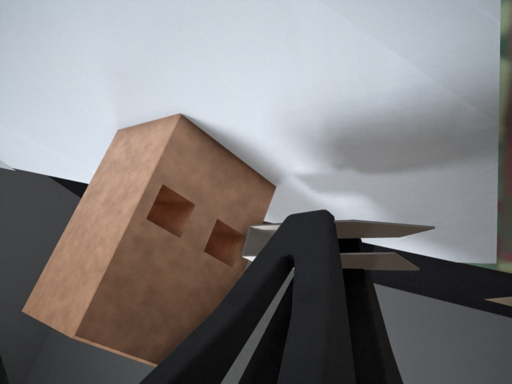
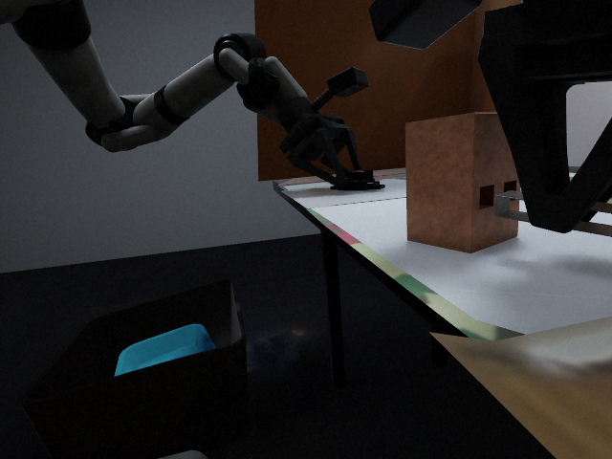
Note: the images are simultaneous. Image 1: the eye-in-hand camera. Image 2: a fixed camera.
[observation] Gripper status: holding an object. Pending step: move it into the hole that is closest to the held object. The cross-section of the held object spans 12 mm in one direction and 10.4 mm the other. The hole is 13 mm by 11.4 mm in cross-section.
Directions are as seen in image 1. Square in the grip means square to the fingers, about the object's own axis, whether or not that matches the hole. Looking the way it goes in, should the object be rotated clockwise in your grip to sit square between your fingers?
Yes

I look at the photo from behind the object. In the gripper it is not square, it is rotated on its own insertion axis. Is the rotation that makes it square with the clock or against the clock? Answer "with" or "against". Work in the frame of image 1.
with
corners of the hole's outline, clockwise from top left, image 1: (217, 218), (244, 236), (232, 267), (203, 251)

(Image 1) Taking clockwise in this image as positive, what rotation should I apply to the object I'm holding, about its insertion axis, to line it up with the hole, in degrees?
+5°

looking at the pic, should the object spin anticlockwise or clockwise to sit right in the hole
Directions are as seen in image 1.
clockwise
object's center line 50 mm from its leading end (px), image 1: (403, 244)
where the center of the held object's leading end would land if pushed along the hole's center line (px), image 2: (481, 201)
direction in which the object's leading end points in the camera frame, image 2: [-0.55, -0.21, 0.81]
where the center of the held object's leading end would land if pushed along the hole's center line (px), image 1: (237, 244)

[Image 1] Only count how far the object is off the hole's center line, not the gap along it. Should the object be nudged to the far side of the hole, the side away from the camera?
No
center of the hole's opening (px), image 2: (486, 196)
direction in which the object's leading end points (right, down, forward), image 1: [-0.69, 0.09, 0.72]
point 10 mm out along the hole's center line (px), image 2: (506, 198)
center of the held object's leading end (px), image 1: (258, 246)
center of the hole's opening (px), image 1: (225, 243)
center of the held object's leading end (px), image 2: (502, 203)

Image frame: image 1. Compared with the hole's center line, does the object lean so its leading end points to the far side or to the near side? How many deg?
near side, 1°

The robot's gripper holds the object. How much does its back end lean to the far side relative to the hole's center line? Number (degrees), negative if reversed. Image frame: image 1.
1
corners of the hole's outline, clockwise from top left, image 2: (479, 187), (494, 184), (493, 206), (479, 209)
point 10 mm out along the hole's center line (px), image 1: (245, 245)

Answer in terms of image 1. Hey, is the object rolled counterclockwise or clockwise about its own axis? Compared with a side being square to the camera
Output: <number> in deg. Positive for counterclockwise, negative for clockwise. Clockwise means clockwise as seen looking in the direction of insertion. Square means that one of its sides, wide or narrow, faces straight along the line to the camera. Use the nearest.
-20

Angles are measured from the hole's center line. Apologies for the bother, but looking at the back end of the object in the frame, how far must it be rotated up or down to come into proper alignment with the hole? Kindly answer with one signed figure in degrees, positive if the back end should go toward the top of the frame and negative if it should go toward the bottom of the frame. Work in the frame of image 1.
-4°

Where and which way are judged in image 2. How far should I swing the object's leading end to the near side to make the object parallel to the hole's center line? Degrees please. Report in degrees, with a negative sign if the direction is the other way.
-1
